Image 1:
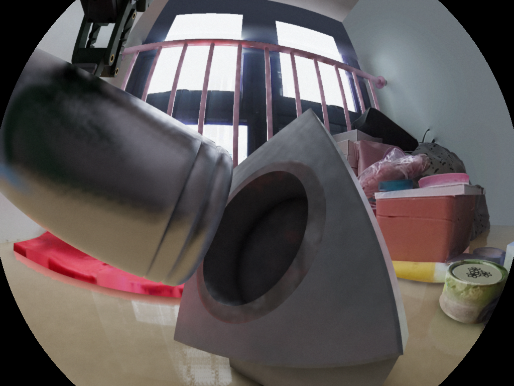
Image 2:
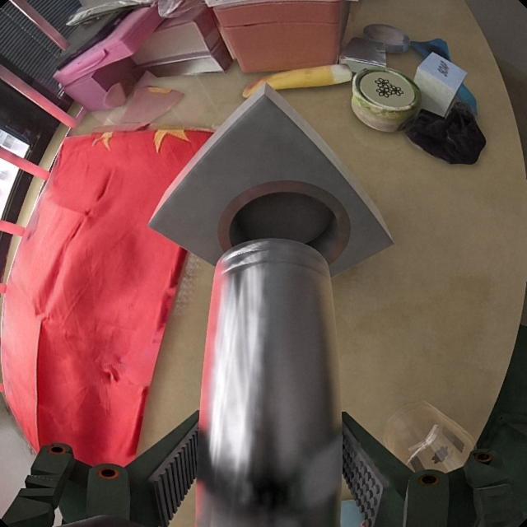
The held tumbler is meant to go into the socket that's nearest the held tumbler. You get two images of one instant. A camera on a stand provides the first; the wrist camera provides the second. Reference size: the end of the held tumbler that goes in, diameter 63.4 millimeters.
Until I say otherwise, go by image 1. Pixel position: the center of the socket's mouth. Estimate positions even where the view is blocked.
[243, 231]
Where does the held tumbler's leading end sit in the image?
[195, 216]
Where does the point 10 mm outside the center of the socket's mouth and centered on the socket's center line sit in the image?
[226, 221]
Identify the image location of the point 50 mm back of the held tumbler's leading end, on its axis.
[94, 166]
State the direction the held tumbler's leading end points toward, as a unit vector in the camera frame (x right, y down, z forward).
[0.76, 0.42, 0.49]
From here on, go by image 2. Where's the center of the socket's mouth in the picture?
[284, 238]
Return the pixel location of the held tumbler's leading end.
[272, 270]
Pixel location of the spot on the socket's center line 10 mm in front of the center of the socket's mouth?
[285, 250]
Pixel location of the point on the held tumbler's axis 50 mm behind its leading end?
[271, 359]
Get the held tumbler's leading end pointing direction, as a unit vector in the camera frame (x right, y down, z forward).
[0.02, -0.84, 0.55]
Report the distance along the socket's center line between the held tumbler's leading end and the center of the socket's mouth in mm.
20.2 mm
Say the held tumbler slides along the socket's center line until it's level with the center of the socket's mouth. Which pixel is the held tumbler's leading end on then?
[272, 245]
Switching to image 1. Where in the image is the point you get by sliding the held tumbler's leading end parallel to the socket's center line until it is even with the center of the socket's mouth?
[231, 236]
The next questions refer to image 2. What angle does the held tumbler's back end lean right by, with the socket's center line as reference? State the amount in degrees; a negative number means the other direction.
0
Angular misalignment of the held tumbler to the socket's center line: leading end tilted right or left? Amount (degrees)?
0°
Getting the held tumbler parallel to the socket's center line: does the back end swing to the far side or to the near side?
near side
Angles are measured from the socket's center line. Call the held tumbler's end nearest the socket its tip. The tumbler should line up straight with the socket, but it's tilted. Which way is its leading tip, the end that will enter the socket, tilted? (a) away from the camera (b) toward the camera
b
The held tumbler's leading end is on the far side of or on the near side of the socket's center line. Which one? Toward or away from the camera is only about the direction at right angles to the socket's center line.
far side
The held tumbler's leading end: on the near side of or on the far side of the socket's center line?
far side
